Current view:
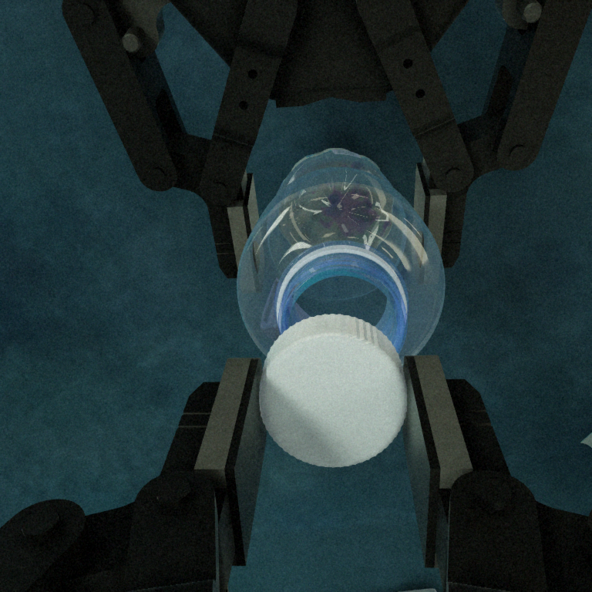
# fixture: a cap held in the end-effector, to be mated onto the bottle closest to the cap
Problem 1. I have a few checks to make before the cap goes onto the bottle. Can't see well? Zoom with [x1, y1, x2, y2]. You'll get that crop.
[170, 150, 520, 500]
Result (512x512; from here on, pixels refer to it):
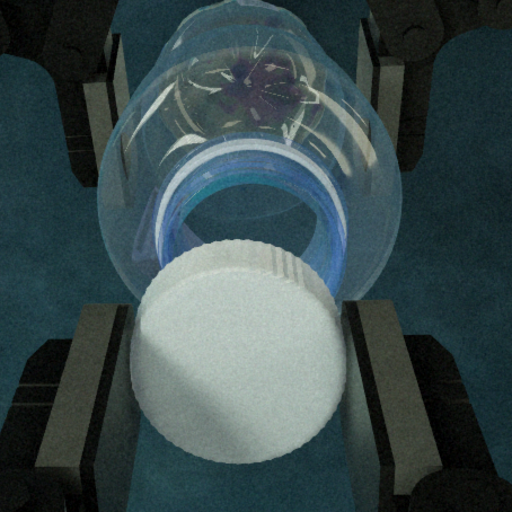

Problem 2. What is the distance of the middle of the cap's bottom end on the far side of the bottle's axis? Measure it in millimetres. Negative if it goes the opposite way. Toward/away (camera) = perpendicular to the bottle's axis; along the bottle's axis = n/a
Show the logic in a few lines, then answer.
Leading end at (237, 335), bottle at (251, 260)
Gap along the axis ≈ 2.3 mm
Pushed straight on, it lands at (237, 329)
Its miss has a component of 68.3 px away from the camera
Scale that way ≈ 6.06 px/mm
Offset = 68.3 / 6.06 = 11.3 mm
=> 11.3

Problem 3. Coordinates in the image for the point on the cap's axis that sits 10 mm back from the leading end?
(237, 365)

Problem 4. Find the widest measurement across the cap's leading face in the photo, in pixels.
207

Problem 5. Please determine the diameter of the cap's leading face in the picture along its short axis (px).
187

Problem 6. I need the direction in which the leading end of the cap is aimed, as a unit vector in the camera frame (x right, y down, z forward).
[0.05, -0.30, 0.95]

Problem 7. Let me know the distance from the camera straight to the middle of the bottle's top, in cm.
14.1 cm

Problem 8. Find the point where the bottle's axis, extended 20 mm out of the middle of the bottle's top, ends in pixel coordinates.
(255, 312)

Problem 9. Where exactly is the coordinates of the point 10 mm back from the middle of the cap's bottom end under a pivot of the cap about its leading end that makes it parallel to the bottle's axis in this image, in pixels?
(237, 364)
